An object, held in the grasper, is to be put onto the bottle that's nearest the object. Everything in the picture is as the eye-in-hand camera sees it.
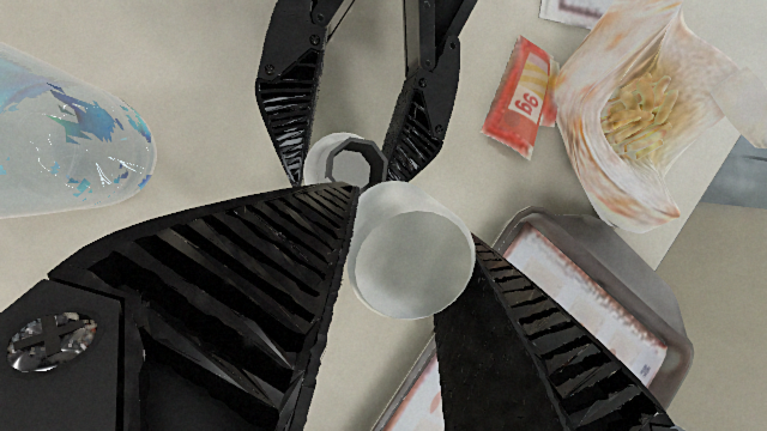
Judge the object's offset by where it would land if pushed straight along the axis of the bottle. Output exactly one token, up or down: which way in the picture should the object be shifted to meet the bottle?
up
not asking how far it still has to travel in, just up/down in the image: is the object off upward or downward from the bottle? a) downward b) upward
a
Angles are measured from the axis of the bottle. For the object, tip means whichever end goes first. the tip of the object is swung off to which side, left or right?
right
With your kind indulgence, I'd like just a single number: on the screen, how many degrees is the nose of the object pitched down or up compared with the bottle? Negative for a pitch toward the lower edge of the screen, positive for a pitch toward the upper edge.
+10°
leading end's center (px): (393, 226)
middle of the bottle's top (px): (358, 168)
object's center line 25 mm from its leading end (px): (413, 265)
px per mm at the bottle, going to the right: 2.9
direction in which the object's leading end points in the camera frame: [-0.13, -0.28, 0.95]
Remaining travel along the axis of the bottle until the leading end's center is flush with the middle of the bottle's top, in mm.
Hard to tell from nearly end-on: about 13 to 24 mm. A look from the side would settle it.
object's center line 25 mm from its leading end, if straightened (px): (428, 243)
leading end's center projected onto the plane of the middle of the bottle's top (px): (379, 219)
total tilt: 12 degrees
